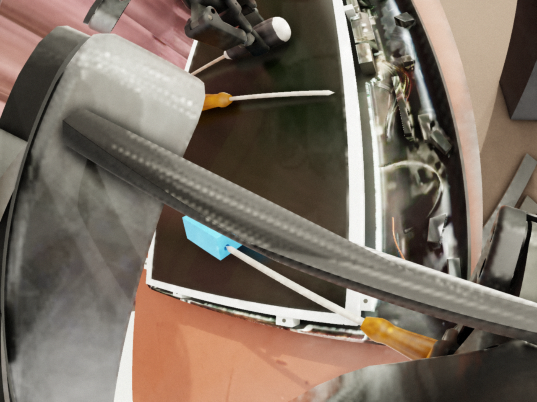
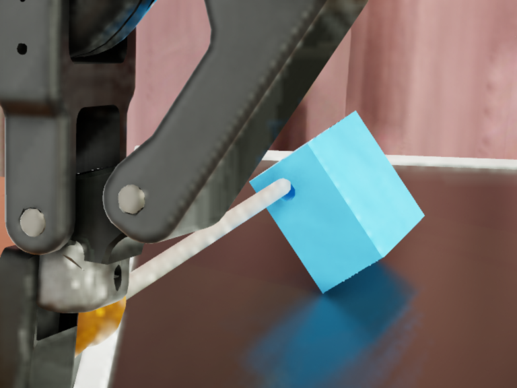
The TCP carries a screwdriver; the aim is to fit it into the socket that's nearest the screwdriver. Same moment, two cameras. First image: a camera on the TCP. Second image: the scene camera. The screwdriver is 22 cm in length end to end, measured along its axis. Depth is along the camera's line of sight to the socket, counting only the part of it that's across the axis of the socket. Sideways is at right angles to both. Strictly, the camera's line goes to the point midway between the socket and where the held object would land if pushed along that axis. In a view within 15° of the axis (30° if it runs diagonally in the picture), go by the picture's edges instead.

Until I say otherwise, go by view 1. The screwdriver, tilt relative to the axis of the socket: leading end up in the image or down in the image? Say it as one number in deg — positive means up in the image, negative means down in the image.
1
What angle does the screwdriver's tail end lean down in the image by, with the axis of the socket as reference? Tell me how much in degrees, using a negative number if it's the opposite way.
1
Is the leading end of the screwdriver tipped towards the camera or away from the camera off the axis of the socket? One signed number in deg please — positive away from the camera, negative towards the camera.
1
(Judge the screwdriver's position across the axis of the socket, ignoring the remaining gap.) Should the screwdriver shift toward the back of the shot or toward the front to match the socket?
Toward the back
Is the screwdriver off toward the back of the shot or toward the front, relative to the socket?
Toward the front
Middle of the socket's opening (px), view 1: (226, 247)
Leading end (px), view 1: (224, 245)
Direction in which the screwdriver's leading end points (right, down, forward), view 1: [-0.76, -0.30, 0.57]
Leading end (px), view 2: (290, 181)
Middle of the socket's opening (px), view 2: (285, 191)
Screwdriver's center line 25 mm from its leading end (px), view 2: (259, 201)
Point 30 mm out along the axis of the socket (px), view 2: (249, 219)
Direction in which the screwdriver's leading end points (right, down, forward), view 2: [0.36, -0.23, 0.90]
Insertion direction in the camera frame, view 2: [0.35, -0.25, 0.90]
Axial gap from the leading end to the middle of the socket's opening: 0 mm
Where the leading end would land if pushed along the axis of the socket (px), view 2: (290, 181)
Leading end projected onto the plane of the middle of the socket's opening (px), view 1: (224, 245)
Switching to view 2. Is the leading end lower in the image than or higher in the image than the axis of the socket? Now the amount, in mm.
3 mm higher
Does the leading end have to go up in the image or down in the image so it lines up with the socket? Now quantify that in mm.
3 mm down
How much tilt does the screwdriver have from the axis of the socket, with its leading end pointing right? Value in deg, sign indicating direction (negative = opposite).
1
